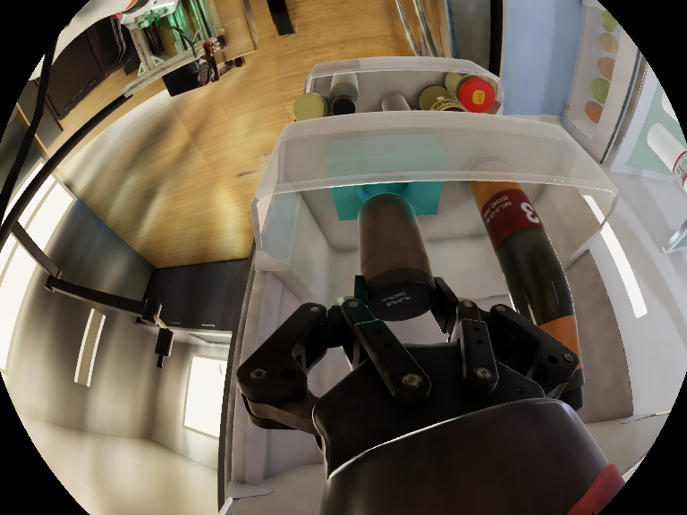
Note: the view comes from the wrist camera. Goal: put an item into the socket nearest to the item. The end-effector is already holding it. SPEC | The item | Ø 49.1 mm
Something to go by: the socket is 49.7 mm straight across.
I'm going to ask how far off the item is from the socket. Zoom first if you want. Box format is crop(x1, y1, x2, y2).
crop(260, 130, 480, 350)
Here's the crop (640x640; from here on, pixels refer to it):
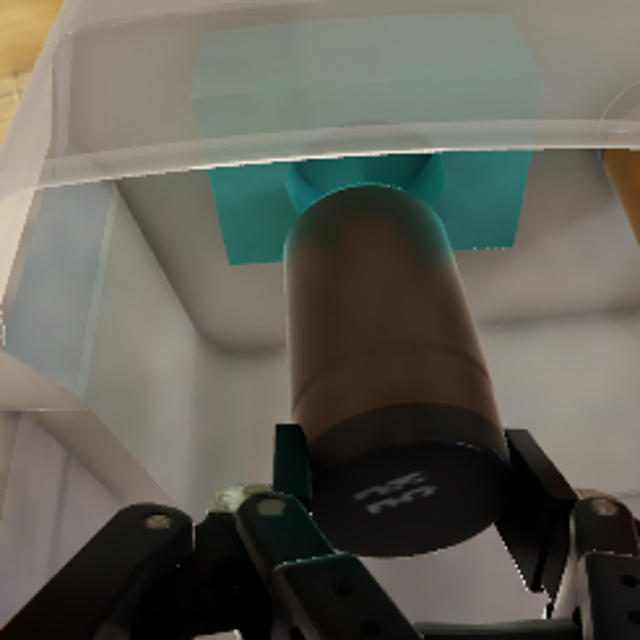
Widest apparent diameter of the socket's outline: 158 px
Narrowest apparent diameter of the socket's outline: 117 px
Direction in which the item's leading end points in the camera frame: [0.01, -0.74, 0.68]

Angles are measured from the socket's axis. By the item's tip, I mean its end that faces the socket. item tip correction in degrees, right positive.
2

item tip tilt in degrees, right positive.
-2
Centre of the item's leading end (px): (364, 245)

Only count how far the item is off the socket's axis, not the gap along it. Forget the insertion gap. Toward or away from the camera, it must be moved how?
Toward the camera
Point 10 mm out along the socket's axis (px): (370, 205)
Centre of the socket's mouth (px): (366, 183)
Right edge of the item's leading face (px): (439, 234)
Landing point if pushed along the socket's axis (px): (358, 199)

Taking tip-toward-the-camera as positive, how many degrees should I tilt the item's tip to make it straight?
9 degrees

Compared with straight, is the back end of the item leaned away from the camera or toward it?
Toward the camera
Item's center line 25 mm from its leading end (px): (374, 300)

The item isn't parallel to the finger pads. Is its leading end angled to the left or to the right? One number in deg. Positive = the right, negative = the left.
-2
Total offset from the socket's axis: 7.4 mm
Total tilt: 9°
